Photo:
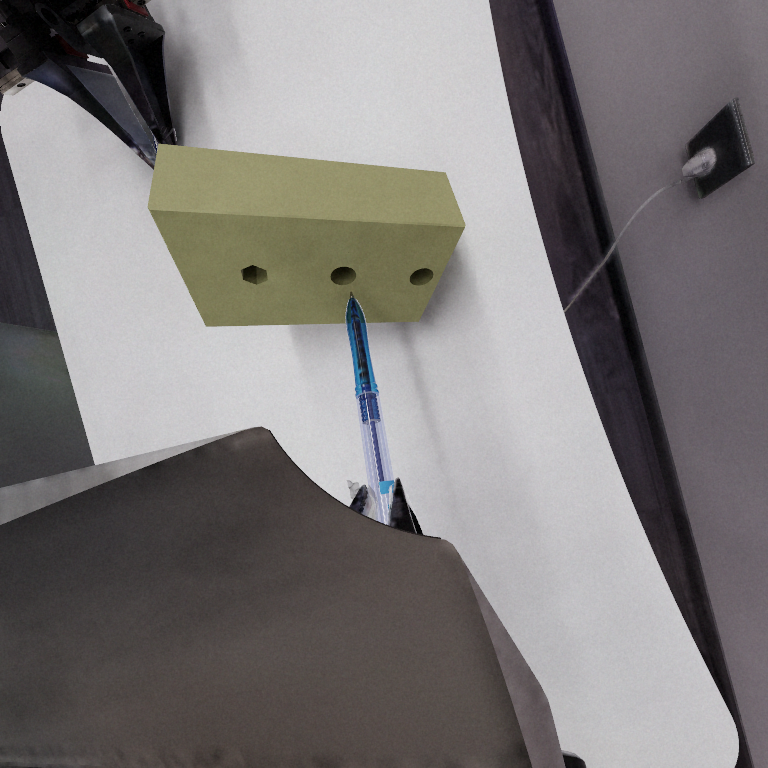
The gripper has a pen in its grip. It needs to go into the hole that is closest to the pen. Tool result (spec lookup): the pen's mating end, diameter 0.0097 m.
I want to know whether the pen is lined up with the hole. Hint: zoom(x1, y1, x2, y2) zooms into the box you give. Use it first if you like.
zoom(290, 240, 400, 350)
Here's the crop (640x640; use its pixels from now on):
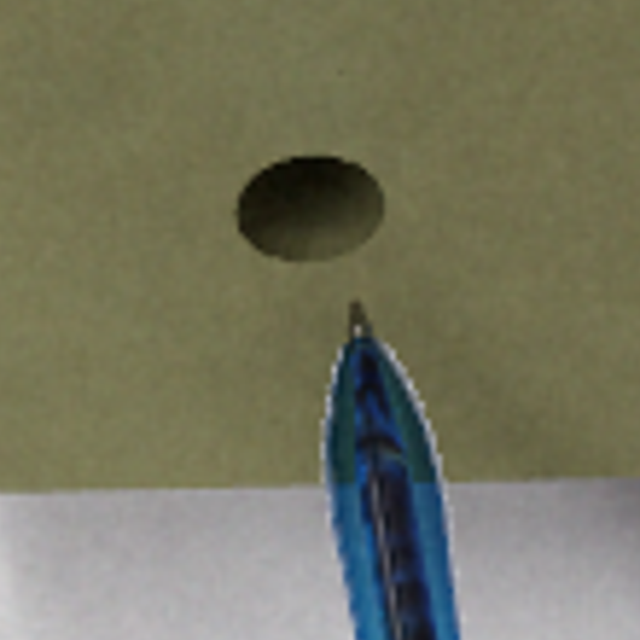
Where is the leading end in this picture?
(355, 299)
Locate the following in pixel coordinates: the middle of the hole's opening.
(310, 211)
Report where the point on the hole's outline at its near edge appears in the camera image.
(301, 156)
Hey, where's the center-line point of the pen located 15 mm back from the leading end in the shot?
(378, 446)
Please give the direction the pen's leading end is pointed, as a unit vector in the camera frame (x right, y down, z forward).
[-0.17, -0.91, 0.38]
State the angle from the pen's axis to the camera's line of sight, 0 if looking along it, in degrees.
51.1
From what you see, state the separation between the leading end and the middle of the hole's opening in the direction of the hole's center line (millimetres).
7
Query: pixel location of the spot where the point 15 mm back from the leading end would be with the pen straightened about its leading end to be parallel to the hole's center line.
(378, 443)
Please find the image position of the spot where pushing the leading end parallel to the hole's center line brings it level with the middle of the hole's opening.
(344, 233)
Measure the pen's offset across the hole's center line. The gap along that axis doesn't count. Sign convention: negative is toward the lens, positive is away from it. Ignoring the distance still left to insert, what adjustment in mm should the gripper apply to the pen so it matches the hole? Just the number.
-3
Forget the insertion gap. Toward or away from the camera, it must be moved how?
Toward the camera
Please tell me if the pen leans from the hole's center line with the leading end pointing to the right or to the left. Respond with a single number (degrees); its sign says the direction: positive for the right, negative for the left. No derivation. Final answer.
0.2
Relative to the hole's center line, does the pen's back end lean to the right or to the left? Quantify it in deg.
0.2° left
